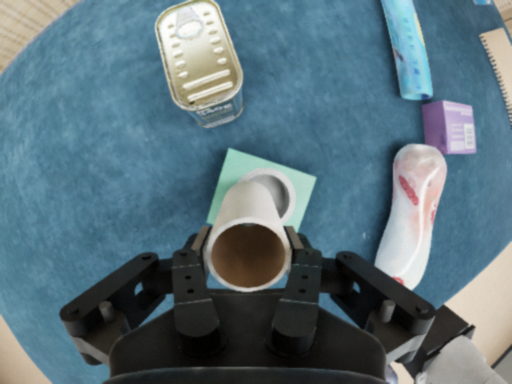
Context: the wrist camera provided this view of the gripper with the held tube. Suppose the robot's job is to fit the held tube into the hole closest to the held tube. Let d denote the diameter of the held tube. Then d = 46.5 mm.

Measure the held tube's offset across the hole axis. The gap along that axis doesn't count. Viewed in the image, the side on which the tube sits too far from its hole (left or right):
Left
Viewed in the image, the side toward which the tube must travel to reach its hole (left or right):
Right
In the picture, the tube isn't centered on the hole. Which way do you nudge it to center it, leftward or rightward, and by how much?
Rightward, 16 mm
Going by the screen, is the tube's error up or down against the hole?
The error is down on the screen.
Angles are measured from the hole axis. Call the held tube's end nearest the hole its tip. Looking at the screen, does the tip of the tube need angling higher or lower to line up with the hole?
Lower
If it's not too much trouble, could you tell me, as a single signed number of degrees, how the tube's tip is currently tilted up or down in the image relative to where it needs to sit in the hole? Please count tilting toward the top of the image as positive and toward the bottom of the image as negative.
+5°
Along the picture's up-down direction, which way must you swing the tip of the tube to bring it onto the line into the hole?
Downward
